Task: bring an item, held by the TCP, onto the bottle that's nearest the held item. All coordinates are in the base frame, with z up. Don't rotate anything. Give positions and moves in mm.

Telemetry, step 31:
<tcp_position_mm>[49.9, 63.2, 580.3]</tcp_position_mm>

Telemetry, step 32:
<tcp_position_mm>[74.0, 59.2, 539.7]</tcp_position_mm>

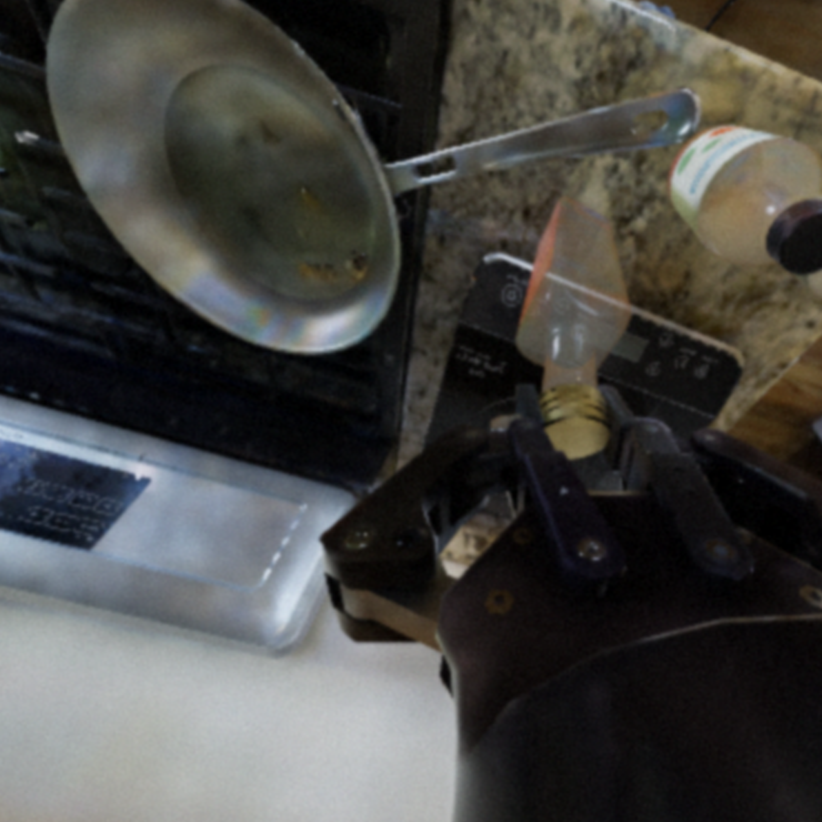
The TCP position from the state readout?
[74.0, 59.2, 539.7]
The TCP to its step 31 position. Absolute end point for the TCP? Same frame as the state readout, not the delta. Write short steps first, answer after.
Now at [74.0, 59.2, 539.7]
Move by [-24.1, 4.0, 40.6]
x: 74.0 - 24.1 = 49.9
y: 59.2 + 4.0 = 63.2
z: 539.7 + 40.6 = 580.3
=> [49.9, 63.2, 580.3]
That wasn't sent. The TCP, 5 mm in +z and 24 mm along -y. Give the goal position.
[74.0, 35.2, 544.7]
